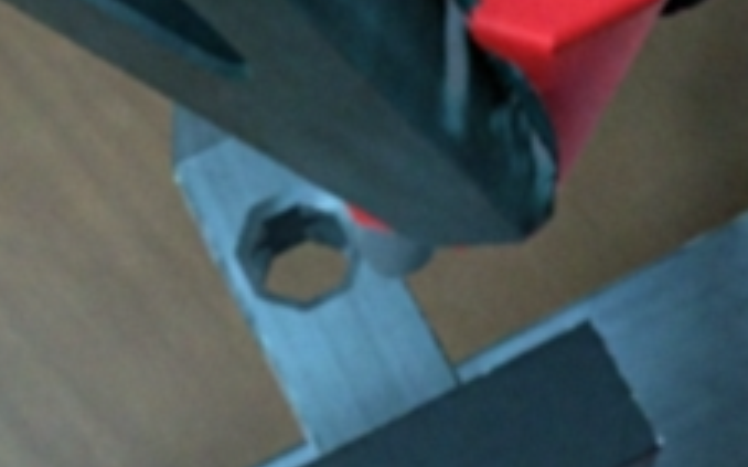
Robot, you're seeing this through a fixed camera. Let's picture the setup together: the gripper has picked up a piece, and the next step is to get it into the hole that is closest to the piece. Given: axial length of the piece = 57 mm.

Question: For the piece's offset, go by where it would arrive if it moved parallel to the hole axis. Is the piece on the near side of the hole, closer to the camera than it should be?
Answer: Yes
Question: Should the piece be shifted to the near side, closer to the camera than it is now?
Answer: No
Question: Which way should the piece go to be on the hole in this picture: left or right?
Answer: left
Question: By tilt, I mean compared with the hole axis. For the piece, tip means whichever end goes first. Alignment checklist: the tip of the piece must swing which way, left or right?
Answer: right
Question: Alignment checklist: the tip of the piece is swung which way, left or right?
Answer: left
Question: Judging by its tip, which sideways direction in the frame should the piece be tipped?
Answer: Right
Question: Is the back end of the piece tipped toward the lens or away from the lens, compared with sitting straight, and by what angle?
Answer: Toward the lens, 2°
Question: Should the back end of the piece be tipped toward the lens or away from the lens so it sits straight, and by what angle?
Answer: Away from the lens, 2°
